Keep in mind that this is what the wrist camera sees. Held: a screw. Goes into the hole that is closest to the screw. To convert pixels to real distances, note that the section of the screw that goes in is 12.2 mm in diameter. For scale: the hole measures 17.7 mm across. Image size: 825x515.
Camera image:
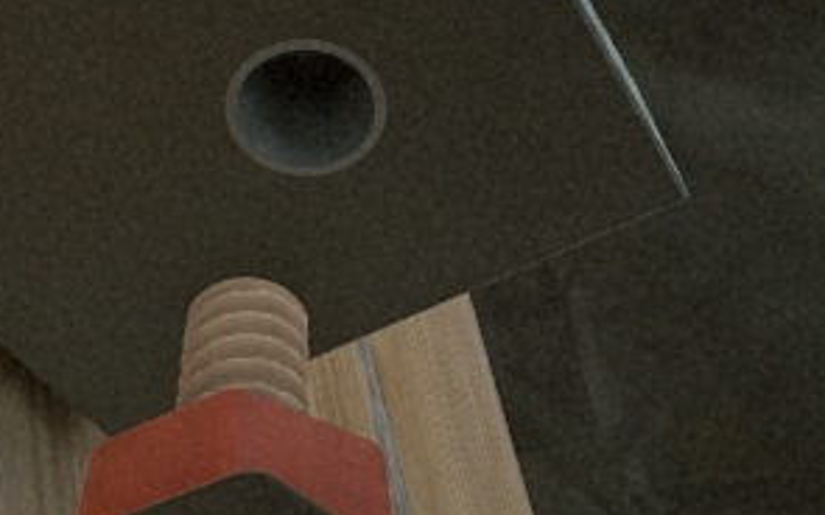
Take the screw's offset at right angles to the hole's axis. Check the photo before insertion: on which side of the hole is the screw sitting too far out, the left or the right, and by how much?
The left, 4.6 mm
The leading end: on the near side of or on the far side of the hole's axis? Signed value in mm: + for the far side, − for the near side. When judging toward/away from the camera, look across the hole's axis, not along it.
4.1
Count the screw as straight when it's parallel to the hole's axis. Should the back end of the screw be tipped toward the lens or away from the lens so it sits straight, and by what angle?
Away from the lens, 3°
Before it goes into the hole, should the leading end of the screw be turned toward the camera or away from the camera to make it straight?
toward
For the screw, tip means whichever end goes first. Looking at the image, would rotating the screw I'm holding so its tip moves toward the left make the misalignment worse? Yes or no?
Yes
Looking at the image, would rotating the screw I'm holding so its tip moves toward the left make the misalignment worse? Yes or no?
Yes
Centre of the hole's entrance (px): (305, 111)
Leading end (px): (247, 318)
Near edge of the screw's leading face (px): (250, 271)
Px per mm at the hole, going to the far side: 6.6
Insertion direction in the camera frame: [0.06, -0.57, 0.82]
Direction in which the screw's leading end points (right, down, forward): [0.01, -0.53, 0.85]
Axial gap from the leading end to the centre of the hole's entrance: 33.2 mm
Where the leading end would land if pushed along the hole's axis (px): (267, 134)
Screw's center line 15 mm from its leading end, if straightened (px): (233, 440)
